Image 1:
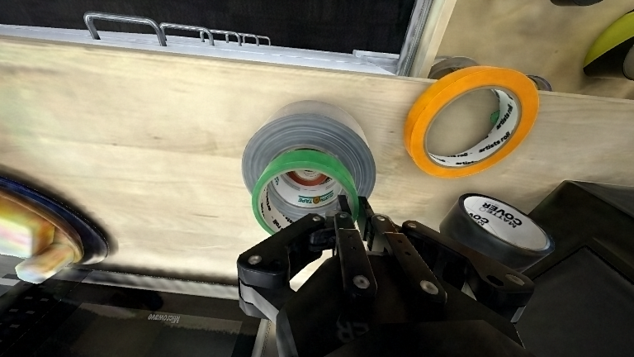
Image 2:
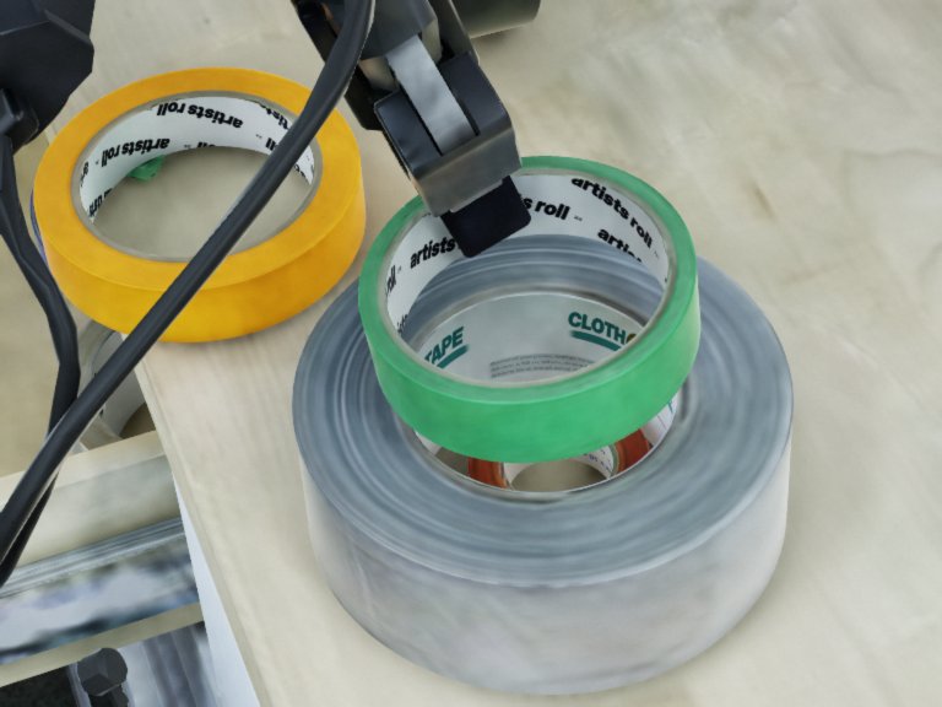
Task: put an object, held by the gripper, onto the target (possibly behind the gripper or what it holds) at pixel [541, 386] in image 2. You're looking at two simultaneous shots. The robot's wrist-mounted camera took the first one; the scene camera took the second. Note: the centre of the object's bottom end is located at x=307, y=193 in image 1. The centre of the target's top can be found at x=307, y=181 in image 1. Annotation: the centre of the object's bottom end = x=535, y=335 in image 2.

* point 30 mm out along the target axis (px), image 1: x=303, y=201
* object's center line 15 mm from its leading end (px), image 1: x=305, y=202
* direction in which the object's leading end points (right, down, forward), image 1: [0.04, -0.50, 0.87]
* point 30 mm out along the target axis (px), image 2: x=538, y=312
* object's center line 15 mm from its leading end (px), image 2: x=529, y=298
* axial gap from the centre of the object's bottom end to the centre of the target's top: 19.4 mm
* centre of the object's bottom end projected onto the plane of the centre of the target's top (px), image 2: x=537, y=382
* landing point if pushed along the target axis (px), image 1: x=309, y=181
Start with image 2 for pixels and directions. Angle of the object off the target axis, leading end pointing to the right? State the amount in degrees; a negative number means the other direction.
5
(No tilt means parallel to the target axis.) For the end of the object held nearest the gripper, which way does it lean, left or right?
left
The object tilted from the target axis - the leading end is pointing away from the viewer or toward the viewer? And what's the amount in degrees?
away, 1 deg
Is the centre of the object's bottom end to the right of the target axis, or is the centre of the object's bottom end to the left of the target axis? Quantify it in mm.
left, 1.1 mm
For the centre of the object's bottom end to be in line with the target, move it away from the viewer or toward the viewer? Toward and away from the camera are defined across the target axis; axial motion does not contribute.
toward
